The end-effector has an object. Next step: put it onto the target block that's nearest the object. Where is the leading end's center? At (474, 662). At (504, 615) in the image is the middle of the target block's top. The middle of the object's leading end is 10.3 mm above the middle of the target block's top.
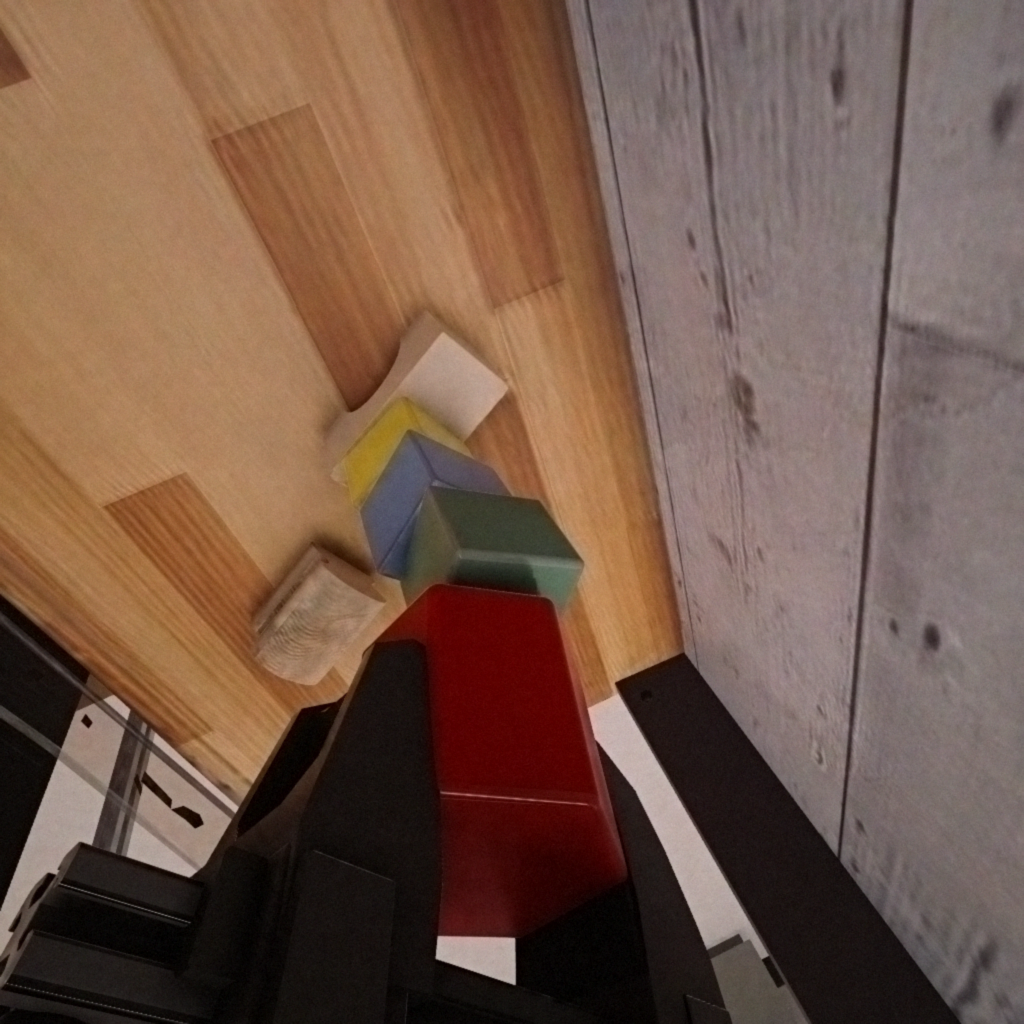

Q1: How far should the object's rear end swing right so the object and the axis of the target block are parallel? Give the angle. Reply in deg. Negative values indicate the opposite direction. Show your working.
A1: Leading end at (474, 662)
30 mm back along its center line: (479, 809)
If it were straight, that would be at (521, 801)
The difference has a component of 42.6 px left
At about 6.64 px/mm, that's 42.6 / 6.64 = 6.4 mm
Its rear end leans asin(6.4 / 30) = 12° that way, so its leading end points right
Answer: 12

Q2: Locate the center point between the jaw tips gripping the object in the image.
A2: (475, 735)

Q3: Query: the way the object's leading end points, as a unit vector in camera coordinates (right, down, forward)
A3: [-0.07, -0.54, 0.84]

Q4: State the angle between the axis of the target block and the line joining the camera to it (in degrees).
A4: 45

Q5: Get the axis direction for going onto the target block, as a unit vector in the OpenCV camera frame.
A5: [-0.29, -0.51, 0.81]

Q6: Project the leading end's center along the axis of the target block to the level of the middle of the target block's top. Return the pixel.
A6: (462, 626)

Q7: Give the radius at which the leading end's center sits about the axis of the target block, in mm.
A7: 9.2
